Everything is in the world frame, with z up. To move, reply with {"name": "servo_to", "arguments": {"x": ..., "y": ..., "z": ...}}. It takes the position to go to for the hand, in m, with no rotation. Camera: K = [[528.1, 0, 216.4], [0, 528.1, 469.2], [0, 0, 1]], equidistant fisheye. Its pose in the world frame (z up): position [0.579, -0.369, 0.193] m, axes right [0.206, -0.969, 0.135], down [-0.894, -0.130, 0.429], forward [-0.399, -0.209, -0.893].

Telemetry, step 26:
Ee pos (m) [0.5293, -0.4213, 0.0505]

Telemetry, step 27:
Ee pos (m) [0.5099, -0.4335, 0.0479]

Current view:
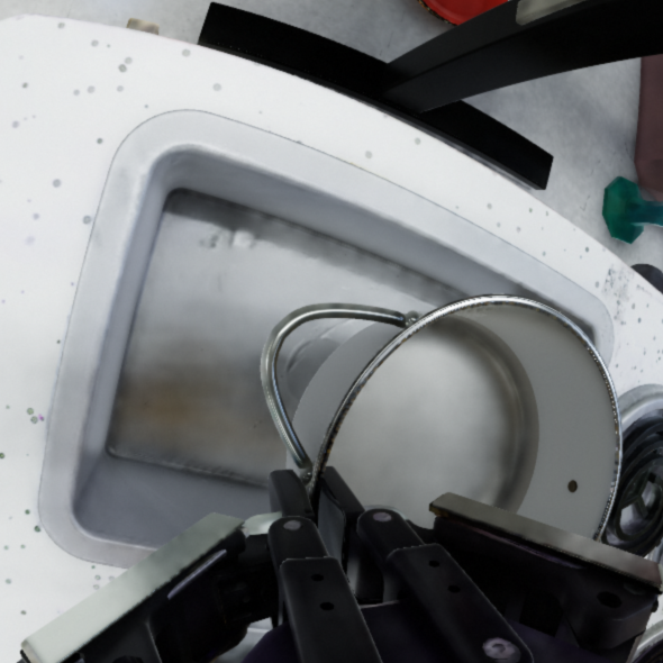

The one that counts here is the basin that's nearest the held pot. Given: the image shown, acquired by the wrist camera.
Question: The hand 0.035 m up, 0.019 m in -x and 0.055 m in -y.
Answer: {"name": "servo_to", "arguments": {"x": 0.4909, "y": -0.4885, "z": 0.0829}}

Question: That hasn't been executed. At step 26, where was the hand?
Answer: [0.5293, -0.4213, 0.0505]
